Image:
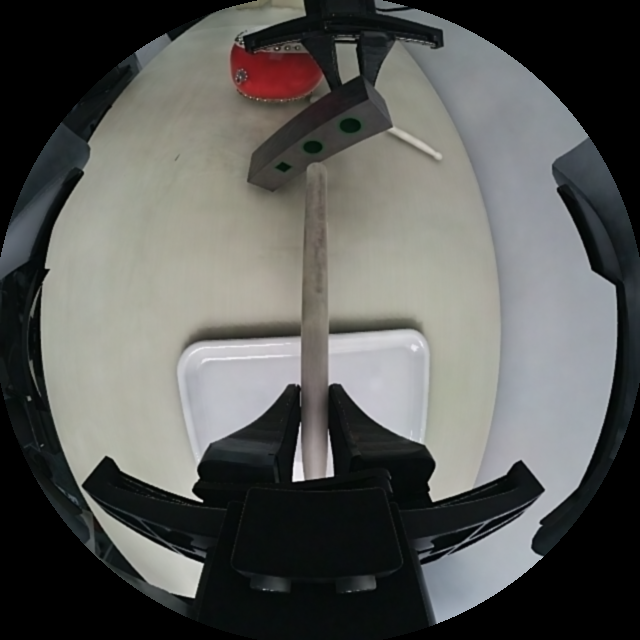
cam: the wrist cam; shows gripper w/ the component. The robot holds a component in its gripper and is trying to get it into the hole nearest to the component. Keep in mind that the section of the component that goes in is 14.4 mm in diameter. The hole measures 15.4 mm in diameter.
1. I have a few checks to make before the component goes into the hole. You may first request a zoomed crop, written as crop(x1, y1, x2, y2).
crop(230, 110, 370, 250)
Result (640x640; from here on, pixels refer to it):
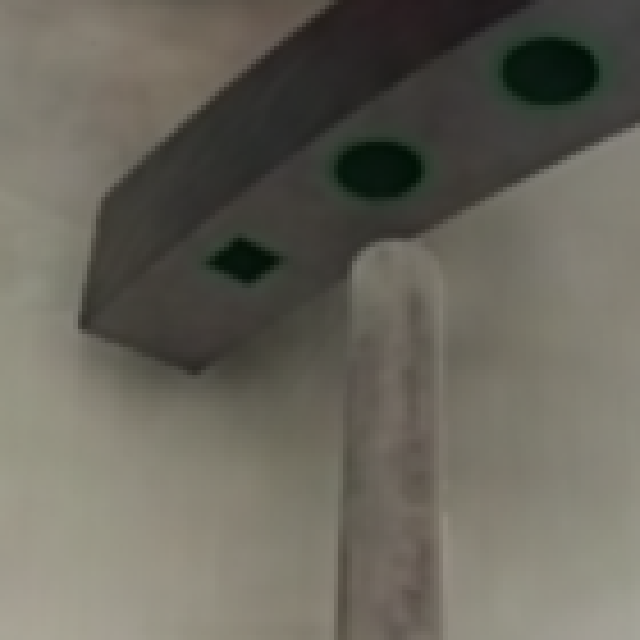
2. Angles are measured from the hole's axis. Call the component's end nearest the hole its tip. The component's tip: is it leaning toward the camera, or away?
away
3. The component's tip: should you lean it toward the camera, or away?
toward
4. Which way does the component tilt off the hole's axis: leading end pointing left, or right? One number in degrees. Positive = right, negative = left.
1
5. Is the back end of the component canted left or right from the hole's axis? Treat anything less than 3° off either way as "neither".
neither
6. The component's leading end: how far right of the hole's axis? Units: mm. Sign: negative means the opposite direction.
3.0
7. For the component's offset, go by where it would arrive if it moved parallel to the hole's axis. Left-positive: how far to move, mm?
3.0 mm
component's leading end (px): (396, 264)
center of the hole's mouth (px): (379, 170)
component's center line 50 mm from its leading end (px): (392, 497)
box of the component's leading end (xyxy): [354, 234, 438, 293]
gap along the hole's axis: 25.9 mm
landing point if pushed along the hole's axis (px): (396, 160)
